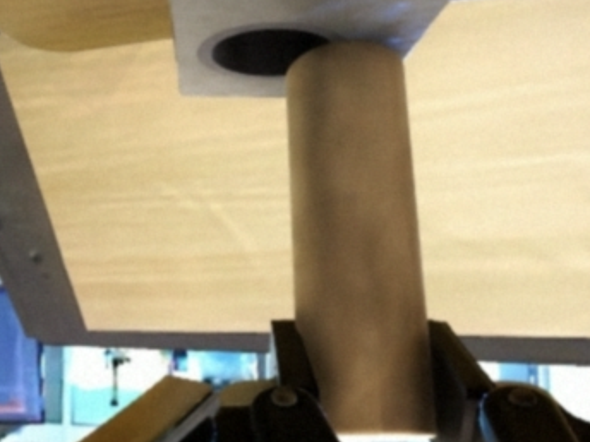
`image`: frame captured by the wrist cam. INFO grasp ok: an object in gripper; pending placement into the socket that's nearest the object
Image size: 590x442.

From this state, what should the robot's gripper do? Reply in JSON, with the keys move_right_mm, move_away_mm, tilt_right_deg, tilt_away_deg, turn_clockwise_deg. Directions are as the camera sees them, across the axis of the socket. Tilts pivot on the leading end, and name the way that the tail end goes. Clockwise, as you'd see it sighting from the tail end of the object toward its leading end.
{"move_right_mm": -17.3, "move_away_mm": -6.3, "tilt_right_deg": -2, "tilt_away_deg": 13, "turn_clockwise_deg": 0}
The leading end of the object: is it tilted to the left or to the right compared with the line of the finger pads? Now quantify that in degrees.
left, 1°
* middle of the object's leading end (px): [343, 73]
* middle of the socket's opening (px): [273, 54]
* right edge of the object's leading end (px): [403, 69]
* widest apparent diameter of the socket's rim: 126 px
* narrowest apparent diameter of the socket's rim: 47 px
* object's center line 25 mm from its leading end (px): [349, 164]
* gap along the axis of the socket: 3.3 mm
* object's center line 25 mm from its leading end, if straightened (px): [344, 172]
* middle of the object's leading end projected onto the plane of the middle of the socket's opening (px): [343, 61]
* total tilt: 13°
